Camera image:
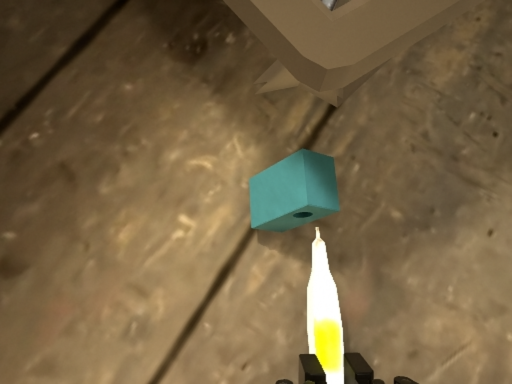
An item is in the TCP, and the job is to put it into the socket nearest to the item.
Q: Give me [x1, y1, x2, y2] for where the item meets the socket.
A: [270, 180, 370, 280]
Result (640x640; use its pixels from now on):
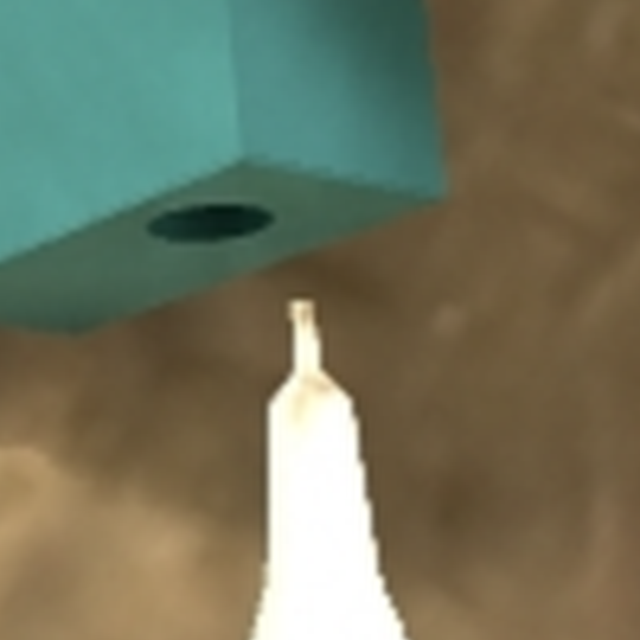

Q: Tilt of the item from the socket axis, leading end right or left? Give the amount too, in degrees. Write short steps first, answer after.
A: Leading end at (302, 303)
20 mm back along its center line: (322, 567)
If it were straight, that would be at (327, 567)
The difference has a component of 5.3 px left
At about 13.75 px/mm, that's 5.3 / 13.75 = 0.4 mm
Its tail end leans asin(0.4 / 20) = 1° that way, so its leading end points right
=> 1° right

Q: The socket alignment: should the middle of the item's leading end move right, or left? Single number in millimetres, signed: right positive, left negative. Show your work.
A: Leading end at (302, 303), socket at (209, 223)
Gap along the axis ≈ 5.6 mm
Pushed straight in, it lands at (295, 232)
Its miss has a component of 84.5 px right
Scale that way ≈ 13.27 px/mm
Offset = 84.5 / 13.27 = 6.4 mm
=> -6.4

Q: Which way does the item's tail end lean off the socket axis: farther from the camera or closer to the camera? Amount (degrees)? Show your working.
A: If it were straight, the item would be seen about 75° from end-on
It's seen about 75° from end-on
Its tail end leans 75 - 75 = 0°
=> 0°

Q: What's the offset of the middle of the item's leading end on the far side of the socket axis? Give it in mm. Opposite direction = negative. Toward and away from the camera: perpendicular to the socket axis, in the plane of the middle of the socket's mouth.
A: 4.2

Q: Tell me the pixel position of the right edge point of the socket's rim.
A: (274, 218)

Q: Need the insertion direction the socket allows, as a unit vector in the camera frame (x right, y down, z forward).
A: [-0.05, -0.94, 0.34]

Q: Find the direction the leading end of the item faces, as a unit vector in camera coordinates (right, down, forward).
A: [-0.03, -0.94, 0.33]

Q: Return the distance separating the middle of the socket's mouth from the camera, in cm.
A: 21.3 cm

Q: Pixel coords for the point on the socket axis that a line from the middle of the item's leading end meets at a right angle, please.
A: (215, 295)
